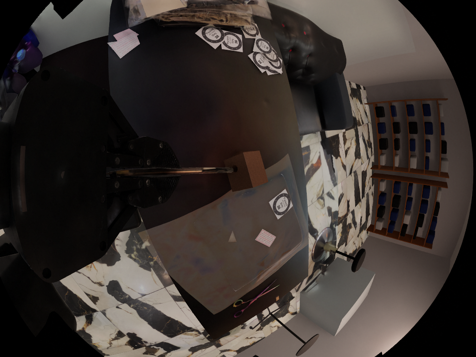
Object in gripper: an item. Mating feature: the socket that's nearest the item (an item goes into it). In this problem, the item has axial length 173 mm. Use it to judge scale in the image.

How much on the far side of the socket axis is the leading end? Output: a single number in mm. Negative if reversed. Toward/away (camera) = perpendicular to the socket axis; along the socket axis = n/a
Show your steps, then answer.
Leading end at (232, 169), socket at (234, 168)
Gap along the axis ≈ 8.4 mm
Pushed straight in, it lands at (236, 169)
Its miss has a component of 1.2 px nearer to the camera
Scale that way ≈ 0.49 px/mm
Offset = 1.2 / 0.49 = 2.4 mm
So: -2.4
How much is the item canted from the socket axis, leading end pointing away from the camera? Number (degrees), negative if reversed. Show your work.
If it were straight, the item would be seen about 44° from end-on
It's seen about 51° from end-on
Its rear end leans 51 - 44 = 7° further from the camera, so its leading end points nearer to the camera
So: -7
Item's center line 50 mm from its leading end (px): (202, 170)
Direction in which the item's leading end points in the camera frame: [0.76, -0.05, 0.65]
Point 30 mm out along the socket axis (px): (220, 171)
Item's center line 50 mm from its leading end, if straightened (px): (206, 175)
